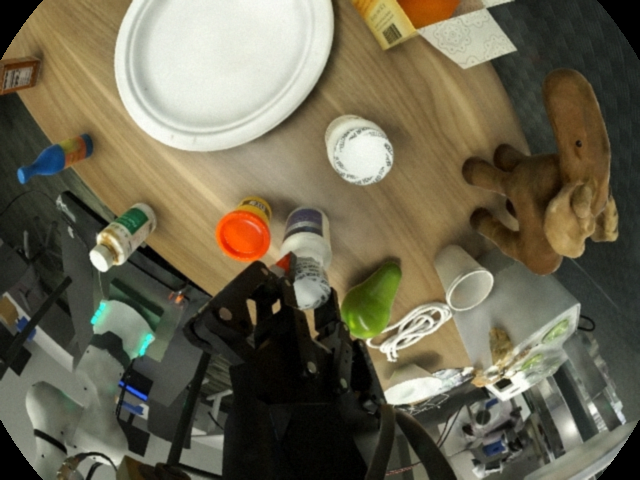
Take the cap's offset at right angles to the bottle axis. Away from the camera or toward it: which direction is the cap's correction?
Toward the camera.
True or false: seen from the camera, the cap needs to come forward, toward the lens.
True
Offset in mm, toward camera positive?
-5 mm
